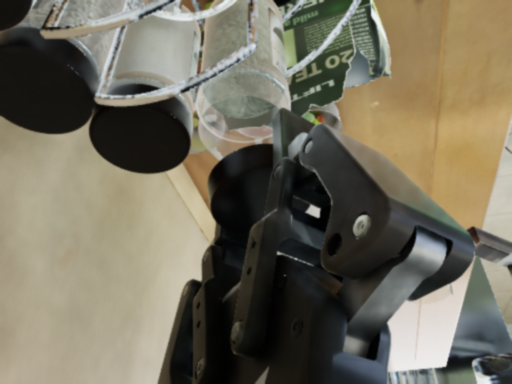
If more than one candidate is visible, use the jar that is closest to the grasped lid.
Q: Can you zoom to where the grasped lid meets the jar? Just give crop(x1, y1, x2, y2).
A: crop(120, 10, 350, 240)
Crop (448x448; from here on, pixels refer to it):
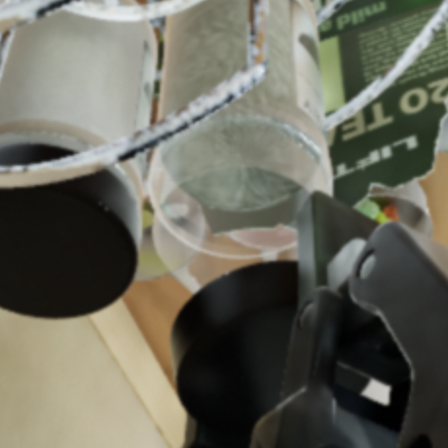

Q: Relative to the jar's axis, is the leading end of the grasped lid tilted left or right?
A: left

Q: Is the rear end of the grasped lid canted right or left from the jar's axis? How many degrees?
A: 10° right

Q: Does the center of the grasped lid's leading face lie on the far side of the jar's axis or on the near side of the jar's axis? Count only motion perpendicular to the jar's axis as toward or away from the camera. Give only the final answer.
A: far side

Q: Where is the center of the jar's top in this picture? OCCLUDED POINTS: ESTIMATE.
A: (241, 195)

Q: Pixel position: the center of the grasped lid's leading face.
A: (268, 334)

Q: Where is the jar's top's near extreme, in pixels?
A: (239, 117)

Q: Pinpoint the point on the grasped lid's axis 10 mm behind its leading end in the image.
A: (277, 367)

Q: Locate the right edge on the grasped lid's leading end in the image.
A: (365, 321)

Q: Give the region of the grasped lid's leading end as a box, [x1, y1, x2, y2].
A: [169, 258, 365, 397]

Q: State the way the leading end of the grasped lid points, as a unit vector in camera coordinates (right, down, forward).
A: [-0.18, -0.74, 0.65]

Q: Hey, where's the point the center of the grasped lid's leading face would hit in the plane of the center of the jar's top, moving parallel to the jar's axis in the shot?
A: (266, 232)

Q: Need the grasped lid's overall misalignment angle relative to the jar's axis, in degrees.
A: 10
